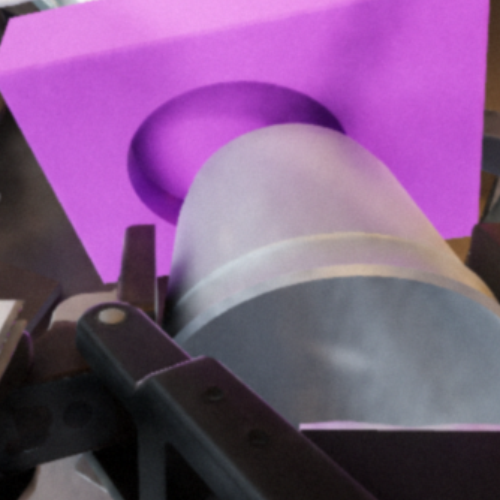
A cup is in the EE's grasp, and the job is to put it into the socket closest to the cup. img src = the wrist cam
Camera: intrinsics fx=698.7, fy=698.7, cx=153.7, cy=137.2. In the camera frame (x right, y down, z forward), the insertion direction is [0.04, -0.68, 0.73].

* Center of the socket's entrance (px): (237, 167)
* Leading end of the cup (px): (284, 207)
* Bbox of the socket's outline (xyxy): [126, 81, 350, 237]
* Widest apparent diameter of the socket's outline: 224 px
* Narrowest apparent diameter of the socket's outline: 156 px
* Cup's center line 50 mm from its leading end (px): (317, 336)
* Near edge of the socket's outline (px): (226, 81)
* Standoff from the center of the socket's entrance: 11.6 mm
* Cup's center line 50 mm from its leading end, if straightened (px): (304, 367)
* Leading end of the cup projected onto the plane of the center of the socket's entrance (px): (280, 178)
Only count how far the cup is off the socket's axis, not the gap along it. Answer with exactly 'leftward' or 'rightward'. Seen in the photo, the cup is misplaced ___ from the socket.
rightward
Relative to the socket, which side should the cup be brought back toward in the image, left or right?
Left
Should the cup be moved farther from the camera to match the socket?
No
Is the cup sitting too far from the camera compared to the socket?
Yes
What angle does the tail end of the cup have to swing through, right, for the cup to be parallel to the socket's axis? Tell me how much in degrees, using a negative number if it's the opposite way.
-4
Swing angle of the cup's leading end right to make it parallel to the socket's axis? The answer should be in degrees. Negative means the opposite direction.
4
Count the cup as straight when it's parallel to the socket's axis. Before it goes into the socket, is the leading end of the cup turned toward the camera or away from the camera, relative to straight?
away
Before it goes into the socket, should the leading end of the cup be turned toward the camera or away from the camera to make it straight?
toward
